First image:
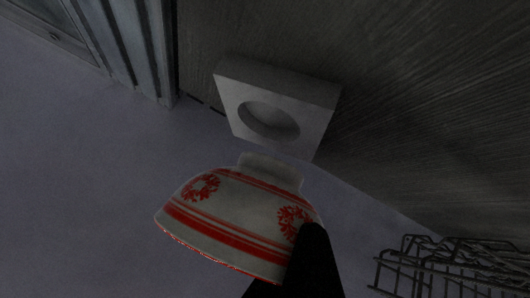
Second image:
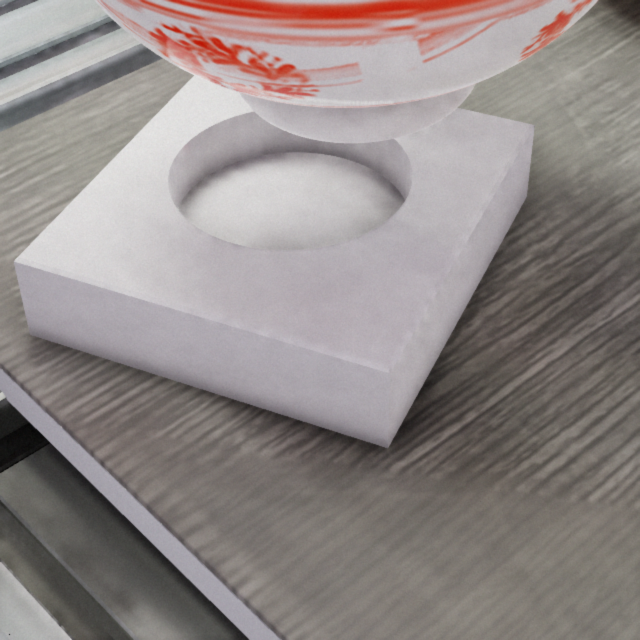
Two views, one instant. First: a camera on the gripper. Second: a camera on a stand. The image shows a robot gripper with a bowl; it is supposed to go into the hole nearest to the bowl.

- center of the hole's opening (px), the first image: (268, 123)
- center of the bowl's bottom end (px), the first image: (272, 165)
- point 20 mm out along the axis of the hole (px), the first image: (258, 144)
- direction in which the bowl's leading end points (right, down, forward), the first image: [0.37, -0.89, 0.28]
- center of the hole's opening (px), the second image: (290, 173)
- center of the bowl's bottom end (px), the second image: (355, 68)
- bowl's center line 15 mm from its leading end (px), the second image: (353, 3)
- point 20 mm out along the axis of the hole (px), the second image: (287, 95)
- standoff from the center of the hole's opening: 31 mm
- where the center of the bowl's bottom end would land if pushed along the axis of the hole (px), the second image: (355, 194)
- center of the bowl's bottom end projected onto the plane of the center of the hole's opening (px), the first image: (287, 130)
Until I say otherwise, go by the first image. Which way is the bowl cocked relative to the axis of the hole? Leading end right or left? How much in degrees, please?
left, 1.6 degrees
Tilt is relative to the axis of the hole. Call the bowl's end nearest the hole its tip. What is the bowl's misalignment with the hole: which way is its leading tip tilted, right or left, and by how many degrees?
Left, 1.6 degrees
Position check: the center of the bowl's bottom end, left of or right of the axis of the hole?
right
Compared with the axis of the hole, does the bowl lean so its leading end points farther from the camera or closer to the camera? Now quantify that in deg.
closer, 5.2 degrees
